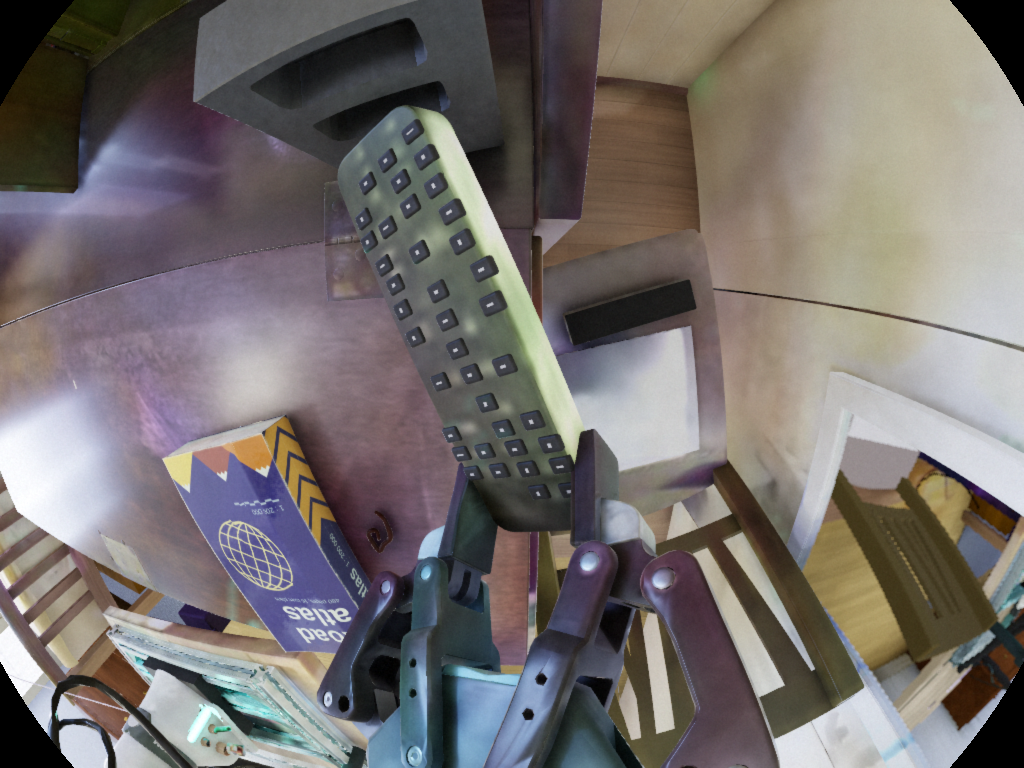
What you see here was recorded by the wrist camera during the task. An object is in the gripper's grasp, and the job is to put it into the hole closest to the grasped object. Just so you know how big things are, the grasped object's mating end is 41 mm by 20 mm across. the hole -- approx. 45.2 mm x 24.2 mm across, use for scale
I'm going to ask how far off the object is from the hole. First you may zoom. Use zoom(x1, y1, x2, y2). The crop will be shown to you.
zoom(60, 30, 630, 600)
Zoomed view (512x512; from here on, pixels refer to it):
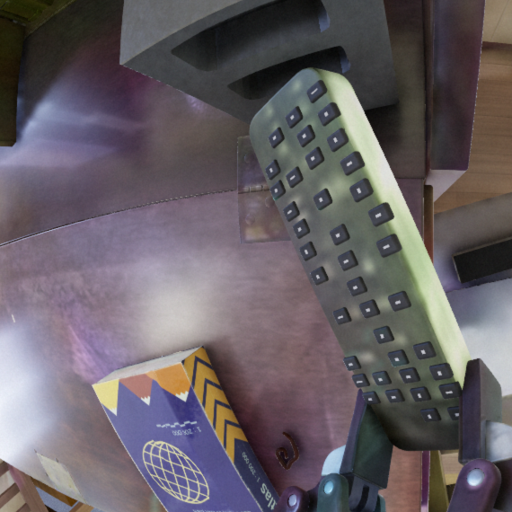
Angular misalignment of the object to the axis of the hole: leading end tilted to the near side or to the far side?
far side
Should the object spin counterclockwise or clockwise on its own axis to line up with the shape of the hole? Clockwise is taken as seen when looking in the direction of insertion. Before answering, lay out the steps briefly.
Across its leading end, its midline runs from [265, 121] to [322, 67]
Matched to the hole, that would run from [252, 117] to [333, 74]
So it's rolled about 28° counterclockwise
Answer: clockwise
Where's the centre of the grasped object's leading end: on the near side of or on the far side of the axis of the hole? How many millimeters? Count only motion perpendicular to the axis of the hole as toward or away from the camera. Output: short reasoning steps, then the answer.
Leading end at [291, 95], hole at [290, 75]
Gap along the axis ≈ 10.0 mm
Pushed straight in, it lands at [288, 73]
Its miss has a component of 2.4 px to the near side
Scale that way ≈ 1.11 px/mm
Offset = 2.4 / 1.11 = 2.2 mm
Answer: near side, 2.2 mm
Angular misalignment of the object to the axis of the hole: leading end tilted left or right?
left
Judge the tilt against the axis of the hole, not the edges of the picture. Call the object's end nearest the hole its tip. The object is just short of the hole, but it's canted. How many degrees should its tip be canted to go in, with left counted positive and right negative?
-11°
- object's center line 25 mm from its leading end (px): [315, 150]
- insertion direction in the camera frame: [-0.19, -0.95, -0.25]
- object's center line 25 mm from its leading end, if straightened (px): [302, 156]
